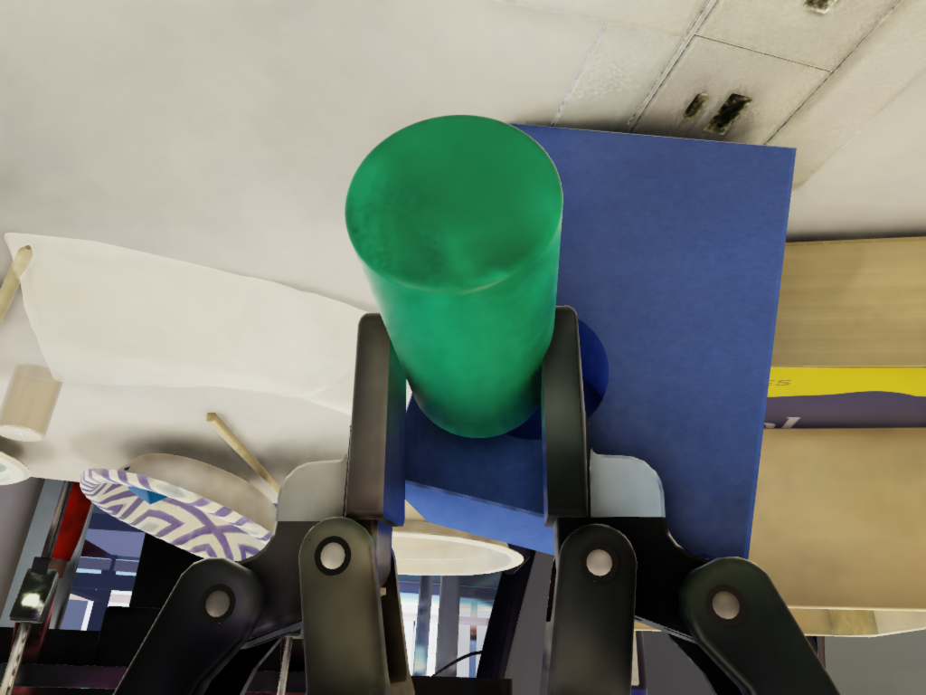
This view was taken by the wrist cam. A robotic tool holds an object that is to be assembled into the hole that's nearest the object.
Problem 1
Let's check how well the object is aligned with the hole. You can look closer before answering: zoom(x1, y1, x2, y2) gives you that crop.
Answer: zoom(220, 80, 690, 550)
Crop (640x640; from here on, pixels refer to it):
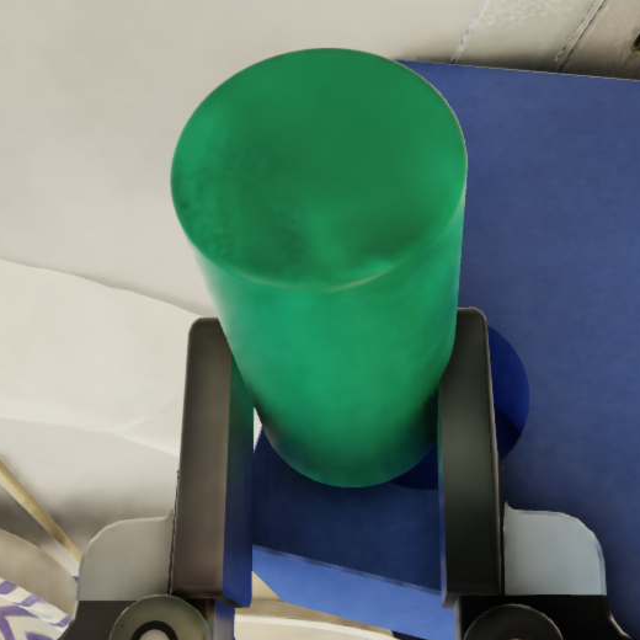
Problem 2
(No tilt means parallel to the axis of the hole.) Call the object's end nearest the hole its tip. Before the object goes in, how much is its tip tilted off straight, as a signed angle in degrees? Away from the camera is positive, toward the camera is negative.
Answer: +2°
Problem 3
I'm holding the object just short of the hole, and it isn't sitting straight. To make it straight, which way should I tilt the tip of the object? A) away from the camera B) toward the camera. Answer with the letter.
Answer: B
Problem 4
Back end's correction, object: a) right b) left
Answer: b
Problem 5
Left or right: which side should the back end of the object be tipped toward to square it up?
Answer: Left
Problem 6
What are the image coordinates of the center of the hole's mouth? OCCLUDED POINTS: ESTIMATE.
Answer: [429, 396]
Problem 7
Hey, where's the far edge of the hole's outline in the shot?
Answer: [403, 315]
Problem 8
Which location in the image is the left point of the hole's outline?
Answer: [335, 423]
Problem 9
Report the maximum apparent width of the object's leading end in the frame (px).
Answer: 191 px
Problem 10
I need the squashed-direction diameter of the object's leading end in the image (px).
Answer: 174 px
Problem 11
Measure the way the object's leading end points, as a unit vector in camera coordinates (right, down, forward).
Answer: [0.09, 0.43, 0.90]
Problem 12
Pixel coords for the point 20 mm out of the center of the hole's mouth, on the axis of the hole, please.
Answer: [417, 337]
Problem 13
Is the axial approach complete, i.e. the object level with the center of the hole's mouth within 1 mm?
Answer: No
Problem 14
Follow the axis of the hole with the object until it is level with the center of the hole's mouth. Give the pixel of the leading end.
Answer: [360, 413]
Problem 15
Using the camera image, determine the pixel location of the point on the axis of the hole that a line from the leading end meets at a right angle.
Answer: [426, 380]
